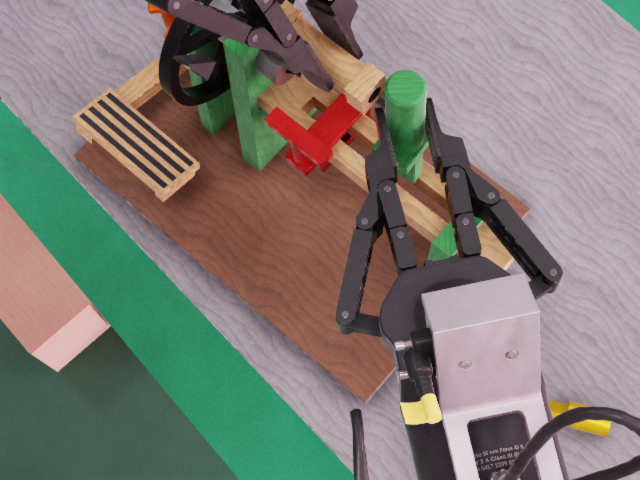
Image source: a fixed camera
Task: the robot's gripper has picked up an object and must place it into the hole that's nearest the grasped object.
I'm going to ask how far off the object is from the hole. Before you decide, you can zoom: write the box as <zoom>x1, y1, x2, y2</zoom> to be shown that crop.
<zoom>310, 30, 530, 250</zoom>
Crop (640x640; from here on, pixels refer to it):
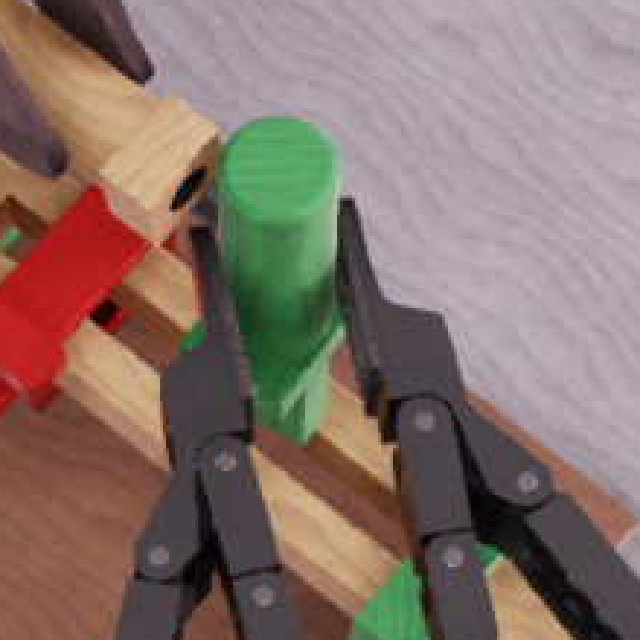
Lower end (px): (275, 406)
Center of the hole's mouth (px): (262, 422)
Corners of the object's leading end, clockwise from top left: (248, 364), (328, 413), (302, 449), (221, 400)
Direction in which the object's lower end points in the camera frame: [0.06, 0.37, 0.93]
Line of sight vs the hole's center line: 20.7 degrees
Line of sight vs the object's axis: 25.0 degrees
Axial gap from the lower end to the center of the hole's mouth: 3 mm
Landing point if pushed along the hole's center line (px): (275, 412)
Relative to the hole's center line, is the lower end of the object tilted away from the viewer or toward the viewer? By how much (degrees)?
4.1 degrees toward
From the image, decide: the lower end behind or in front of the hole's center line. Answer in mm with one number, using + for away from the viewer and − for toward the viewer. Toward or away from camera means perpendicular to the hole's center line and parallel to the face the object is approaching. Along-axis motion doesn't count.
2
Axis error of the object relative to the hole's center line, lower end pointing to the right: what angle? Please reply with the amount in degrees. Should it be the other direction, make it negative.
0.4
